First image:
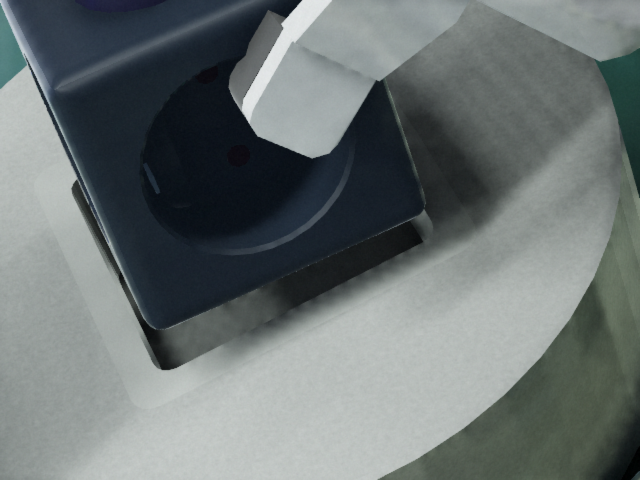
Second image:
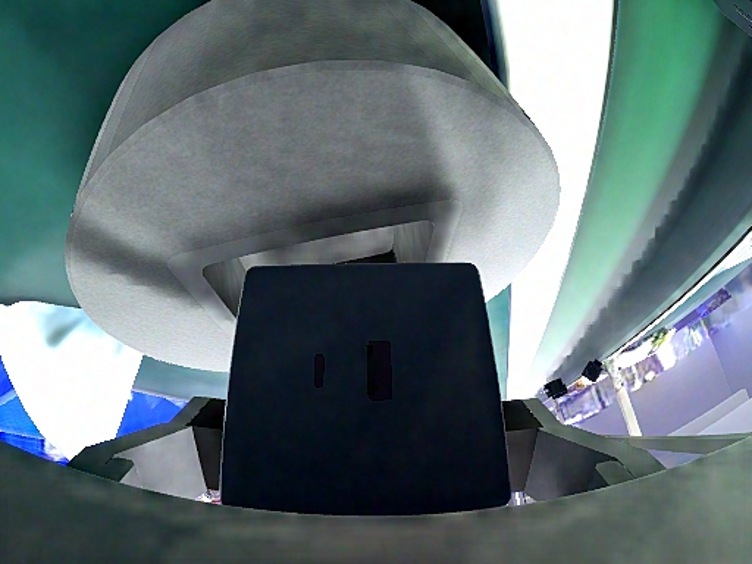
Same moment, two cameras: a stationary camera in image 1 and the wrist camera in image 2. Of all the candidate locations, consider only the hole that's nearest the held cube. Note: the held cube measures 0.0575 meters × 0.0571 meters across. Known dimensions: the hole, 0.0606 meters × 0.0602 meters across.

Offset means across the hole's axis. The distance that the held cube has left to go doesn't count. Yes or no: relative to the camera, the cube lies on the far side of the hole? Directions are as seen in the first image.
No
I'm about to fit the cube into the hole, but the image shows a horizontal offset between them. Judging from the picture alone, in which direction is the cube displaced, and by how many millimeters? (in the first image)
Right, 1.0 mm.
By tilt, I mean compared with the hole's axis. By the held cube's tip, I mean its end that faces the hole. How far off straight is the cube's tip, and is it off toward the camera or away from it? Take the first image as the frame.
13°, toward the camera
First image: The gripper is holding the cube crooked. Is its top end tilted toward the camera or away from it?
away
